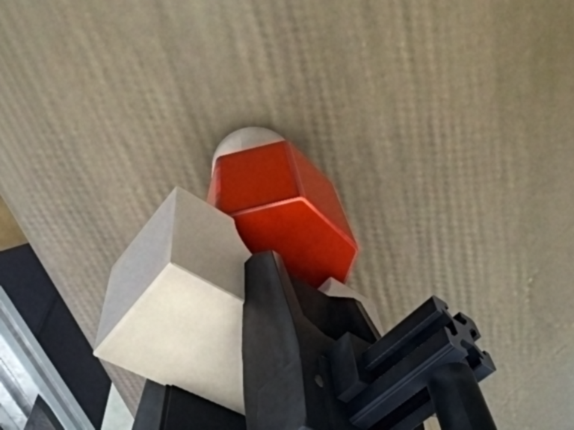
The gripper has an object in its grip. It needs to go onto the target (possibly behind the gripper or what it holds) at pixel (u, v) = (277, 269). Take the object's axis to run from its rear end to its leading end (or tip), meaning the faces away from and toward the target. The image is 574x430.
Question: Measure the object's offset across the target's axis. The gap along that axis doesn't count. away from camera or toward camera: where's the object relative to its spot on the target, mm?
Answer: away from camera, 1.8 mm
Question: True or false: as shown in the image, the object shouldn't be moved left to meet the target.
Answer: True
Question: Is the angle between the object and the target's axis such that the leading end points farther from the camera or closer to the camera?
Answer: Closer
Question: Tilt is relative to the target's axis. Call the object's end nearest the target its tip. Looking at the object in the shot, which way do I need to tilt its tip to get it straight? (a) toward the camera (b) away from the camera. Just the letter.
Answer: b
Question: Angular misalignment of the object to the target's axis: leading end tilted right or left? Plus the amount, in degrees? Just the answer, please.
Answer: 1° right
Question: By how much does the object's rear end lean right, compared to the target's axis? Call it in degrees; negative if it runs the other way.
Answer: -1
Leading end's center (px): (249, 285)
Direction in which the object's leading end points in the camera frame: [-0.09, -0.55, 0.83]
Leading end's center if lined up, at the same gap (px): (278, 276)
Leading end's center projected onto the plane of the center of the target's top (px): (248, 278)
